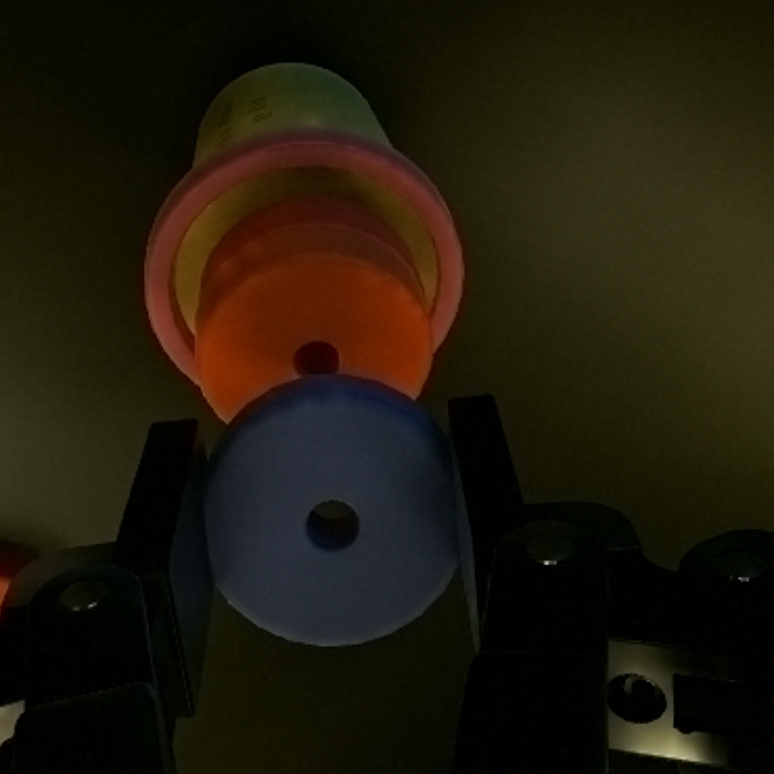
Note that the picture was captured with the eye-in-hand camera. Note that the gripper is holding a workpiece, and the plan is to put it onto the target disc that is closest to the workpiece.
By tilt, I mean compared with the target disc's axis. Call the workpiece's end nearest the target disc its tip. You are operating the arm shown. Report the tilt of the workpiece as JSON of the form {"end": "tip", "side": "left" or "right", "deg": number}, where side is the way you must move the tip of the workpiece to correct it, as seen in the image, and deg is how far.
{"end": "tip", "side": "left", "deg": 3.8}
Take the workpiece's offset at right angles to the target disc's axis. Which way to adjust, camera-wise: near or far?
Near.
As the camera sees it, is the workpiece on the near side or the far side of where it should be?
the far side
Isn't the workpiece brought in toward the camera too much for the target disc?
No
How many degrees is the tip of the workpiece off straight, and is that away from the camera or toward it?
19.4°, away from the camera
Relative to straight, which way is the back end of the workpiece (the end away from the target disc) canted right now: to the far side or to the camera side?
Camera side
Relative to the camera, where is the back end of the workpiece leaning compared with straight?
Toward the camera
